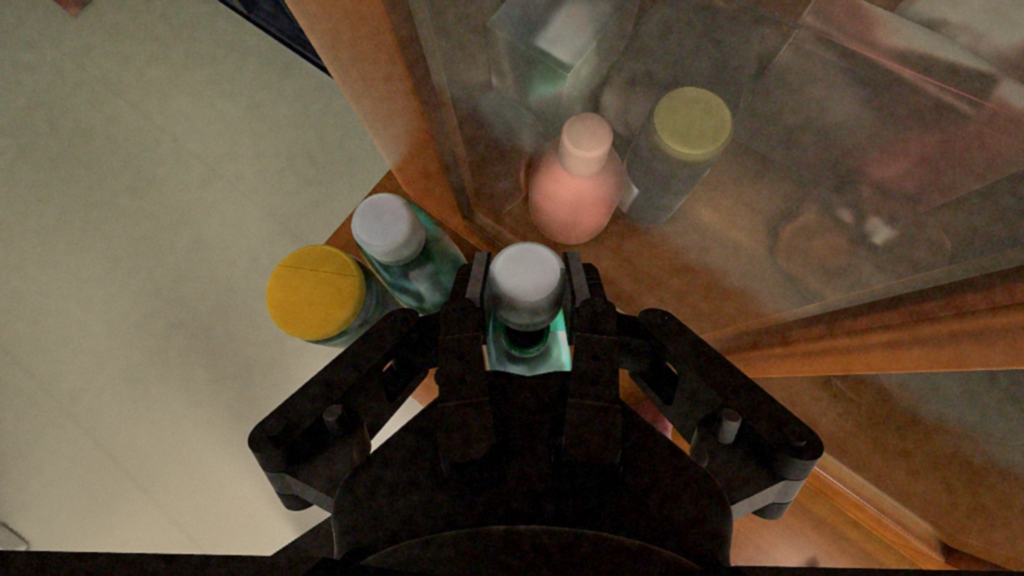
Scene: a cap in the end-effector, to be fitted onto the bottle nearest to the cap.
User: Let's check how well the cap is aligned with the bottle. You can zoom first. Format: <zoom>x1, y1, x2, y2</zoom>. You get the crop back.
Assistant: <zoom>420, 210, 570, 360</zoom>
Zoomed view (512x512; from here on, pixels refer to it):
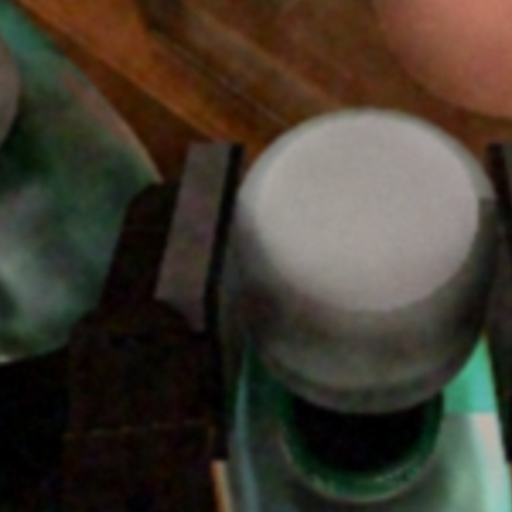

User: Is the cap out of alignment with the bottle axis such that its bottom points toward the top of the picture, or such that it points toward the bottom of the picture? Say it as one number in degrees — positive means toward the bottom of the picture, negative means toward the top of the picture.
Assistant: +13

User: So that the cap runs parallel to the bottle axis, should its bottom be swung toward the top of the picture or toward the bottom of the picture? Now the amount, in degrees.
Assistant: Up, 13°

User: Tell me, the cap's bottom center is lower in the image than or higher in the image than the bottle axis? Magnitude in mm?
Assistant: Higher, 12.1 mm

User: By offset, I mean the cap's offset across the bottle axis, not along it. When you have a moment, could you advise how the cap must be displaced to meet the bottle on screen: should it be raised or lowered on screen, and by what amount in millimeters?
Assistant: Lowered, 12.1 mm
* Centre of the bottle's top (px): [359, 401]
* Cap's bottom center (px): [365, 300]
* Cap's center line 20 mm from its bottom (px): [366, 227]
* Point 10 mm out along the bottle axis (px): [359, 390]
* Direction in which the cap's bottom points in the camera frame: [0.02, 0.45, 0.90]
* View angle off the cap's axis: 25°
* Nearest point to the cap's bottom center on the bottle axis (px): [359, 394]
